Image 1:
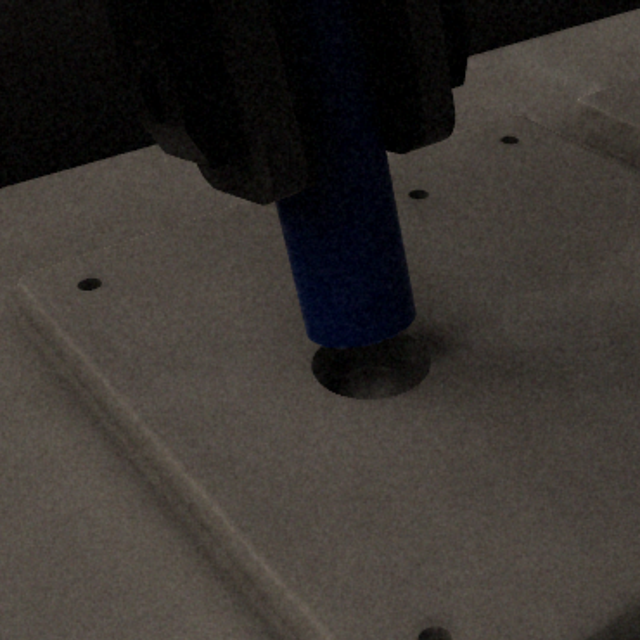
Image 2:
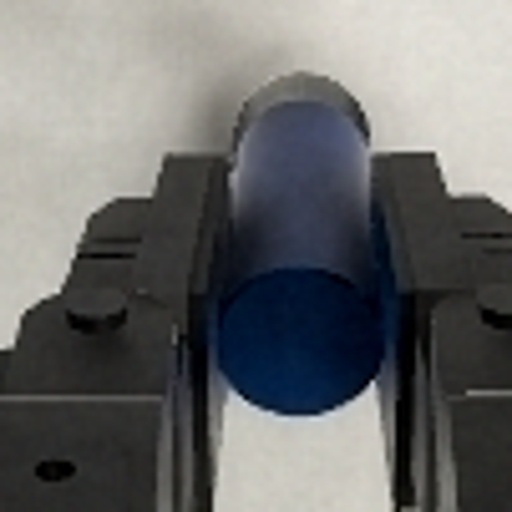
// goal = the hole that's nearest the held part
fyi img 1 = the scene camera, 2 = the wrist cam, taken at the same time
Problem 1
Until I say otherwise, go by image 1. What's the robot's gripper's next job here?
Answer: Tilt the held part's tail end 9° right and 11° toward the camera, pivoting on its leading end. Move the held part 1.1 mm right and 1.4 mm toward the camera. Then guide it straight in.
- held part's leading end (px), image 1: (362, 324)
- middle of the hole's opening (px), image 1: (371, 361)
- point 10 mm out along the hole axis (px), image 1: (369, 305)
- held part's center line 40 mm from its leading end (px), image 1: (302, 44)
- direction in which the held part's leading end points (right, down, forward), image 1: [0.15, 0.89, 0.43]
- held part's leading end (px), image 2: (302, 159)
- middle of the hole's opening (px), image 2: (302, 140)
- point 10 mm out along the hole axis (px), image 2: (300, 149)
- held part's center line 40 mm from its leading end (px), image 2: (300, 302)
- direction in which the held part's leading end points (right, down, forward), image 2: [0.02, -0.21, 0.98]
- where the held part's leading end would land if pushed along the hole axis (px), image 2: (303, 154)
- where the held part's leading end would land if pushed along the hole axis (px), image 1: (363, 356)
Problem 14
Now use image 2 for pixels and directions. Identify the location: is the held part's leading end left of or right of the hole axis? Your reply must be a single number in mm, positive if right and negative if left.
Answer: 0.2
